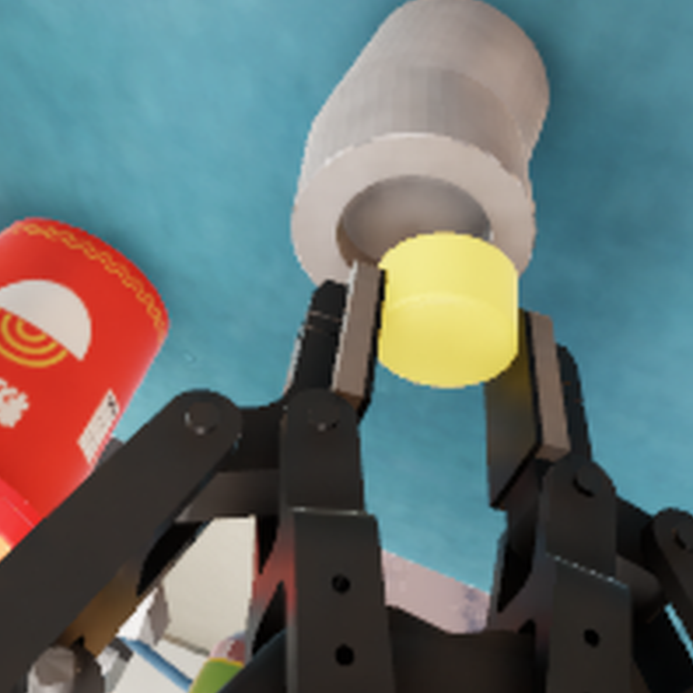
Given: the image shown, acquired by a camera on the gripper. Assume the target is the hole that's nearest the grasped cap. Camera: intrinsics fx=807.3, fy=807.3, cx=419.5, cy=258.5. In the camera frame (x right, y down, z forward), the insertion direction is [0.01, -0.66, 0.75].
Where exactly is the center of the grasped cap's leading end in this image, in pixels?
(446, 283)
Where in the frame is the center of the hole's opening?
(413, 239)
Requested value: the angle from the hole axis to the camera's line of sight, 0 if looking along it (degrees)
39.7°
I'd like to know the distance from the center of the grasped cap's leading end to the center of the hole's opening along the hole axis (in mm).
17.5 mm
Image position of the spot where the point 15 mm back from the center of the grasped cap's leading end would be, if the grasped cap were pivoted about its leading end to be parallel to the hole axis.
(448, 333)
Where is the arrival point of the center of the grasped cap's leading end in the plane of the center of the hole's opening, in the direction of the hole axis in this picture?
(445, 232)
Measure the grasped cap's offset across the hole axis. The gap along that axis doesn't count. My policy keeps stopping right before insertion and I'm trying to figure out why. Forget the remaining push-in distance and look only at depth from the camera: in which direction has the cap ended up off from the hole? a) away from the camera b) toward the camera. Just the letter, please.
b
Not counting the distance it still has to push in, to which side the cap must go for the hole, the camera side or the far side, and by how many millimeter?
To the far side, 1.9 mm.
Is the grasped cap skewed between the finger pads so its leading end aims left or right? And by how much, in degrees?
Left, 1.1°
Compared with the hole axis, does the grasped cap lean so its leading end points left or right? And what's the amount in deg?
Right, 3.4°
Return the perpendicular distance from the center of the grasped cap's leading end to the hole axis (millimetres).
7.7 mm
